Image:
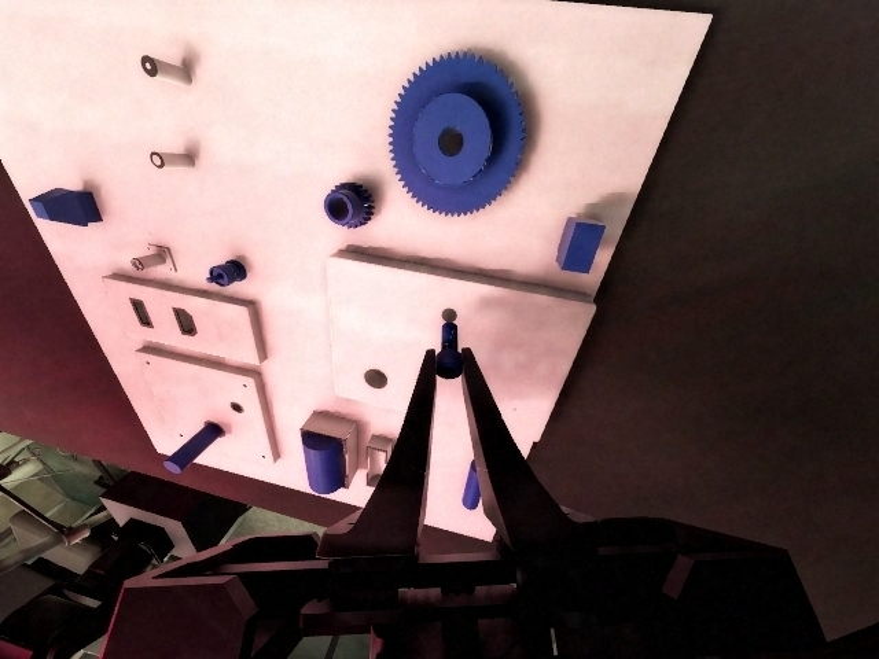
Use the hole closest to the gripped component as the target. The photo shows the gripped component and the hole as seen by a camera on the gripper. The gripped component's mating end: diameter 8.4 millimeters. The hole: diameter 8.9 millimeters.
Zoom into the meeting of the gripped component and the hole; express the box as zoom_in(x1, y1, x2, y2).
zoom_in(380, 270, 520, 410)
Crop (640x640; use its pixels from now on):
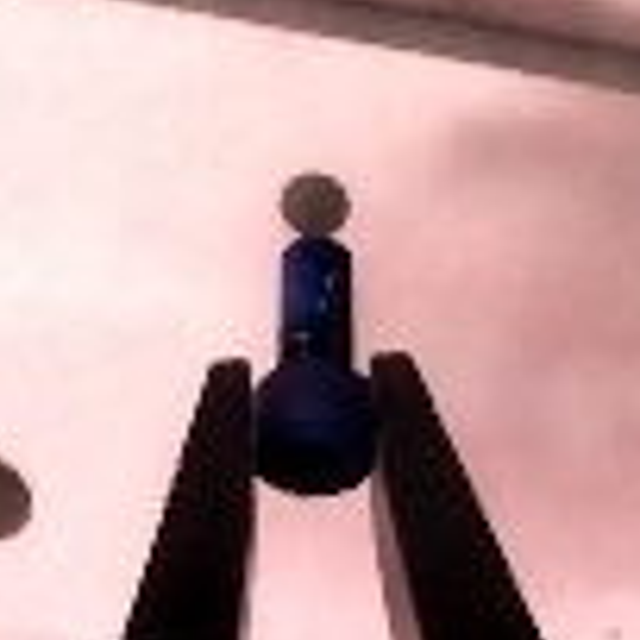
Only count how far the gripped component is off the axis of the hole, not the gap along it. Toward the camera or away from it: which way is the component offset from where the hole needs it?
Toward
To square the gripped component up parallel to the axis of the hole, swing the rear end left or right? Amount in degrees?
left, 12°
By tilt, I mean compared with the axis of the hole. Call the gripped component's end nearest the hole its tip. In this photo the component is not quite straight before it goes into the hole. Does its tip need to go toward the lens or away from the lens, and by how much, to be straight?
Away from the lens, 14°
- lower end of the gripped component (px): [316, 258]
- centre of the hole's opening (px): [314, 205]
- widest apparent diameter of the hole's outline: 71 px
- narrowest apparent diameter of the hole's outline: 63 px
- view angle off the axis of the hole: 27°
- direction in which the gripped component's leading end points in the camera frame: [0.03, -0.70, 0.71]
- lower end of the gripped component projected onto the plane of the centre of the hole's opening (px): [337, 192]
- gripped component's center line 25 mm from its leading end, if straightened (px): [277, 376]
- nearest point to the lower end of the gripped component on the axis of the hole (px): [291, 272]
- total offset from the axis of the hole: 3.5 mm
